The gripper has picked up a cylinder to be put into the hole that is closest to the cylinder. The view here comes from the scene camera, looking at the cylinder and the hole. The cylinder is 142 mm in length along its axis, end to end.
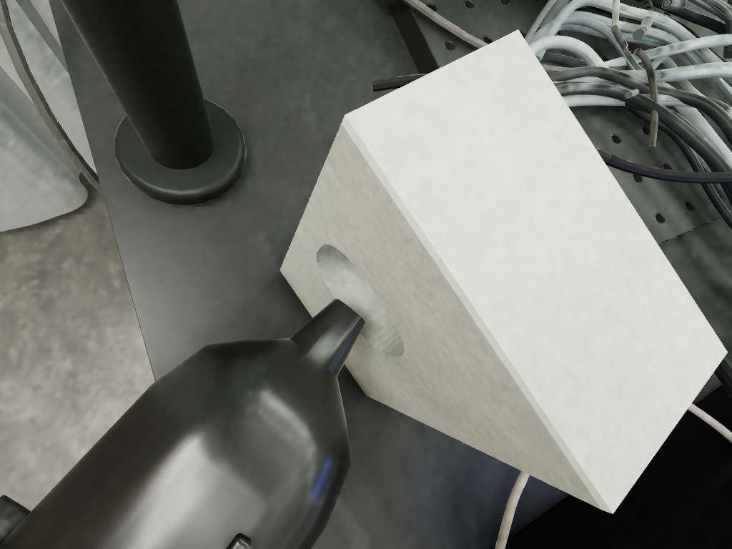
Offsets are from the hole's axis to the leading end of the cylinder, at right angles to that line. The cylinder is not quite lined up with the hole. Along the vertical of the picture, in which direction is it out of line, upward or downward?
Downward
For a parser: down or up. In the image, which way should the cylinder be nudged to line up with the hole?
up
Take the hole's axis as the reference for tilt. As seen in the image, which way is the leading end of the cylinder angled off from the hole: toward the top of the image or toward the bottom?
top
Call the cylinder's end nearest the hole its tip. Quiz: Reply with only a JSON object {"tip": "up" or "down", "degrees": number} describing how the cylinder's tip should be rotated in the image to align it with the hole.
{"tip": "down", "degrees": 15}
